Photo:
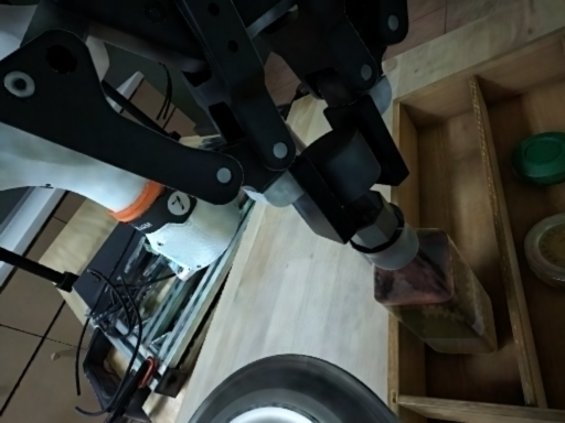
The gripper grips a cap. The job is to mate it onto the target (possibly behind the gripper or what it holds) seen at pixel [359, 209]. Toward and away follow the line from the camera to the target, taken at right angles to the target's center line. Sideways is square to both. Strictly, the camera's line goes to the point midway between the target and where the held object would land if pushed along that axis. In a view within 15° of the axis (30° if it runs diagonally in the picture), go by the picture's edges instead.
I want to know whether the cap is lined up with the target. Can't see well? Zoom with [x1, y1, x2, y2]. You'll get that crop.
[280, 110, 410, 240]
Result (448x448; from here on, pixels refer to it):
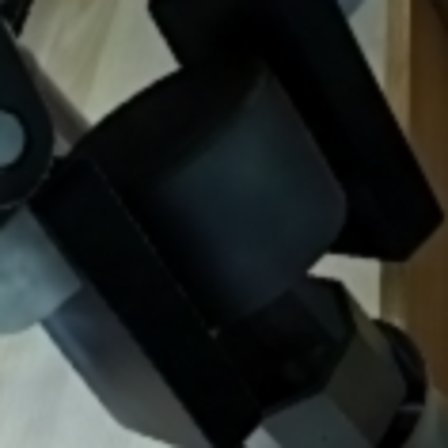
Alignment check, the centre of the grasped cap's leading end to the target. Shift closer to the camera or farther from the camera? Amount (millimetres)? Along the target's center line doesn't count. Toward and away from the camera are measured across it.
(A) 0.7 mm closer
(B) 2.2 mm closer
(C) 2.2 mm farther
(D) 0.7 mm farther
C
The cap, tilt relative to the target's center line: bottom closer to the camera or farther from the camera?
closer
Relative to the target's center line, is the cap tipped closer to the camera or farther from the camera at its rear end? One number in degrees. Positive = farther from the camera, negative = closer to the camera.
15
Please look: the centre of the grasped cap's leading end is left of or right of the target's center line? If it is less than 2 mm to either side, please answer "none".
right
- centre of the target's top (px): [272, 343]
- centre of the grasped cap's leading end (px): [235, 256]
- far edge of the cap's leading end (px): [200, 222]
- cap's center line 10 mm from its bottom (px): [189, 187]
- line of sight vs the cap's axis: 64°
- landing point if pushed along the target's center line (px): [302, 334]
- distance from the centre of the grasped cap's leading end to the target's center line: 4.1 mm
